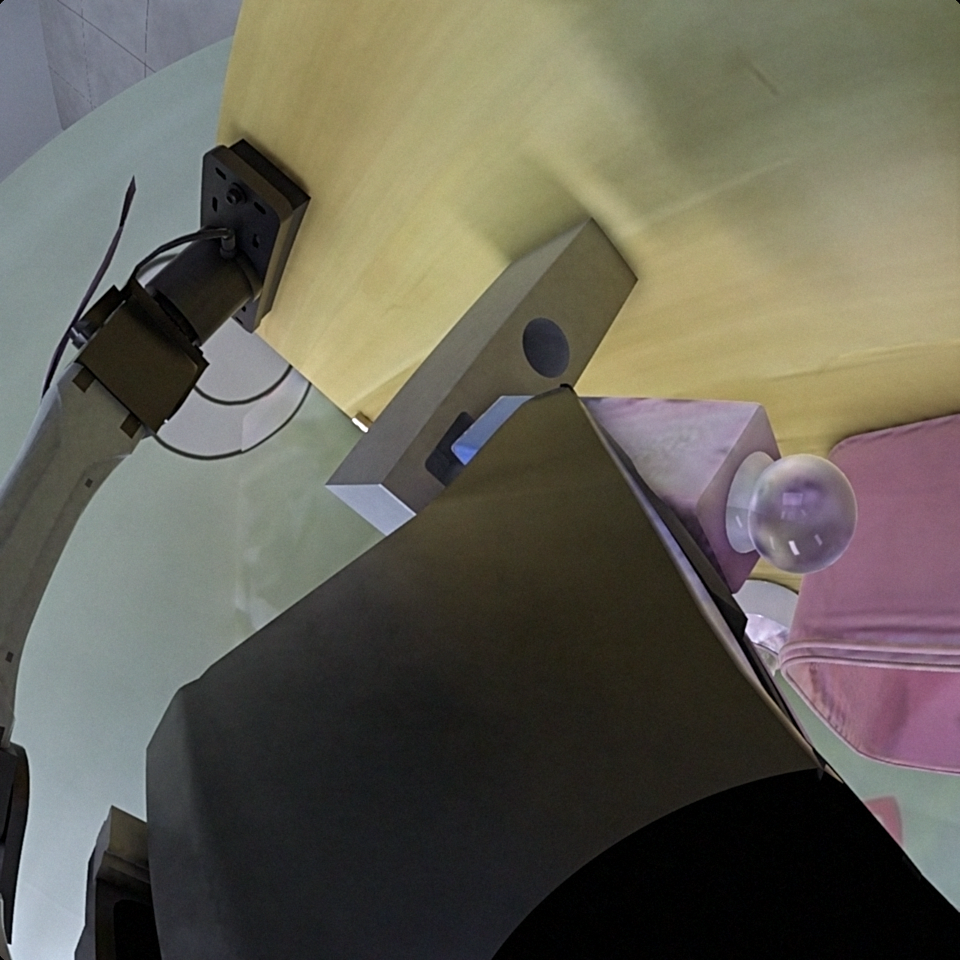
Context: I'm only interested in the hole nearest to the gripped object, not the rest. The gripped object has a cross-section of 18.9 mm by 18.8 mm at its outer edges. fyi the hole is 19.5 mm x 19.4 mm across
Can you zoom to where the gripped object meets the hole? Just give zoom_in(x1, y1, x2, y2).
zoom_in(370, 290, 790, 710)
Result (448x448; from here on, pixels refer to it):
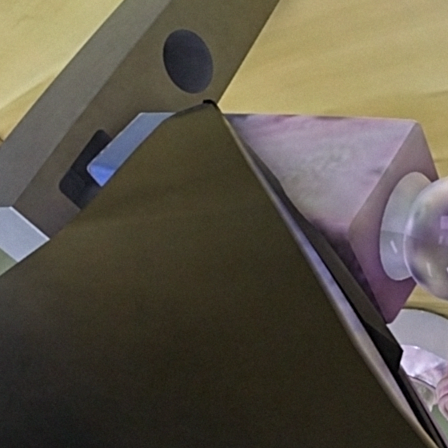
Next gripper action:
Swing the gripped object's rear end 8.8 deg toward the top of the picture and 8.3 deg to the far side, pivoting on its leading end. Roll it 5.2 deg counterclockwise, as seen from its rear end. Shift the gripped object 2.3 mm toward the bottom of the picture and 1.3 mm to the near side. Then slide it straight in.
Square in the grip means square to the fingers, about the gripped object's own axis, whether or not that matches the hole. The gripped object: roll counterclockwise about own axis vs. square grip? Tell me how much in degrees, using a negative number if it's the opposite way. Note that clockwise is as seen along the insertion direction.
-5.6
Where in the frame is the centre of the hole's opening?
(105,181)
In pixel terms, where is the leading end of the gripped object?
(138,168)
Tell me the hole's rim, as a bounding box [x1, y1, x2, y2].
[55, 126, 150, 237]
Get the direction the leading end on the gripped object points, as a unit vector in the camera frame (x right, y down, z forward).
[-0.43, -0.15, 0.89]
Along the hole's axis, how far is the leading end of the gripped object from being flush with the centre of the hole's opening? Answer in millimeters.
12.3 mm
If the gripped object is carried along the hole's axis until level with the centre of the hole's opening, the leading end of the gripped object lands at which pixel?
(109,172)
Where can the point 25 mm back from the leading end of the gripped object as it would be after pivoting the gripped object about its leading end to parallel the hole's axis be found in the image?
(215,159)
